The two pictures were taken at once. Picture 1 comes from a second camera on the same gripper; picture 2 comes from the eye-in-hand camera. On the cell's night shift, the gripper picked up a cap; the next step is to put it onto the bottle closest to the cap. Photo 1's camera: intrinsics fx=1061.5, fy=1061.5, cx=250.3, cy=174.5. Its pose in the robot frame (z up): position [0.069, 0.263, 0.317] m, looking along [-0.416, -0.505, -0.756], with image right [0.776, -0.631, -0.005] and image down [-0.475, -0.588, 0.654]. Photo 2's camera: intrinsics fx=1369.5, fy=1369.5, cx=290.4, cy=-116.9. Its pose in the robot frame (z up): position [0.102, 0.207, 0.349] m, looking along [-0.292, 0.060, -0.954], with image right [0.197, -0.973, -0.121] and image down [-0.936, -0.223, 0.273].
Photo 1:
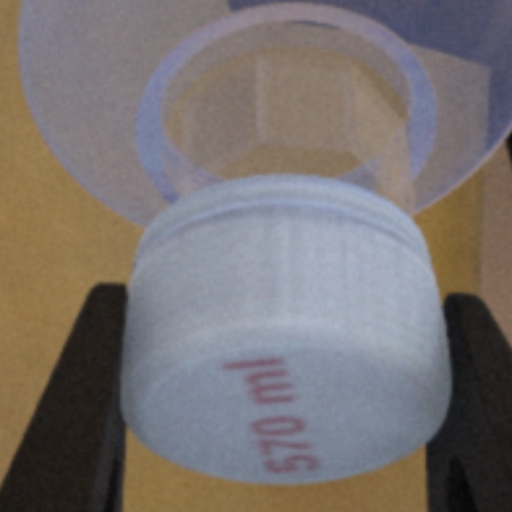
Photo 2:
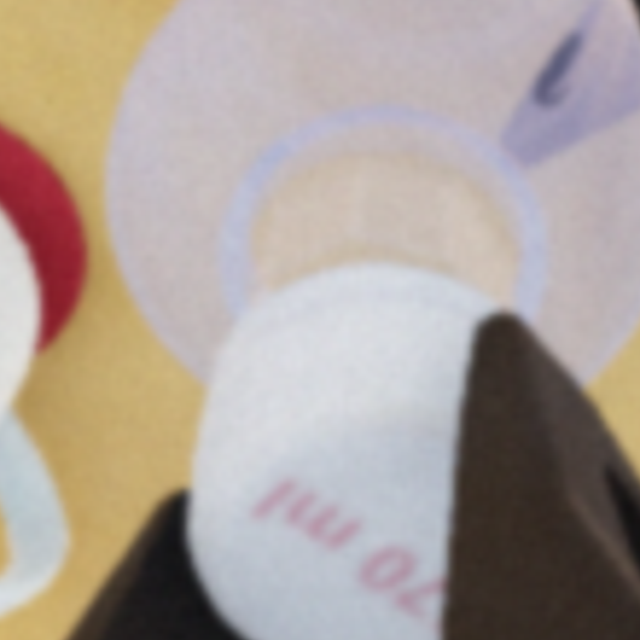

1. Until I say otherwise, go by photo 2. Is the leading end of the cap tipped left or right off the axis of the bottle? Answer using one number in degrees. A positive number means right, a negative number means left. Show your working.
Leading end at [376, 396]
10 mm back along its center line: [379, 477]
If it were straight, that would be at [369, 467]
The difference has a component of 11.2 px right
At about 11.25 px/mm, that's 11.2 / 11.25 = 1.0 mm
Its tail end leans asin(1.0 / 10) = 6° that way, so its leading end points left
Answer: -6
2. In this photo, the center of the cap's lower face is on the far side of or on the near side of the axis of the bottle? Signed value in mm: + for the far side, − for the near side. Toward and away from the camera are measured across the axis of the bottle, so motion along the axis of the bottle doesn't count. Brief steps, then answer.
Photo 2: leading end at [376, 396], bottle at [373, 352]
Photo 1: leading end at [281, 266], bottle at [291, 228]
Let g be the gap along the axis, d the offset away from photo 2's camera, and s the offset to the right in photo 2
s ≈ 0.7 mm
In photo 2 it looks 4.0 mm out along the axis: 0.57 g + 0.82 d = 4.0
In photo 1 it looks -1.2 mm across the axis (right is positive): -0.72 d + 0.69 s = -1.2
Solving: g = 3.7 mm, d = 2.3 mm
Answer: 2.3
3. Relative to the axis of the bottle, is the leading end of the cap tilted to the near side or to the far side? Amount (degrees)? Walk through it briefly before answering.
If it were straight, the cap would be seen about 37° from end-on
It's seen about 43° from end-on
Its tail end leans 43 - 37 = 6° to the far side, so its leading end points to the near side
Answer: 6 degrees to the near side
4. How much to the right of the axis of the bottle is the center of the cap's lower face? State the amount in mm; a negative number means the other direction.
0.7
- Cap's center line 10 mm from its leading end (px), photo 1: [282, 345]
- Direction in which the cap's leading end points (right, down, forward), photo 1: [0.00, -0.76, 0.65]
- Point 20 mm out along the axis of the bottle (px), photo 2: [358, 494]
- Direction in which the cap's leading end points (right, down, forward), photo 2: [0.03, -0.38, 0.92]
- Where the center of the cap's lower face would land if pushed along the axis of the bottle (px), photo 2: [378, 373]
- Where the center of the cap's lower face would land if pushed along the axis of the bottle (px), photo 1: [280, 243]
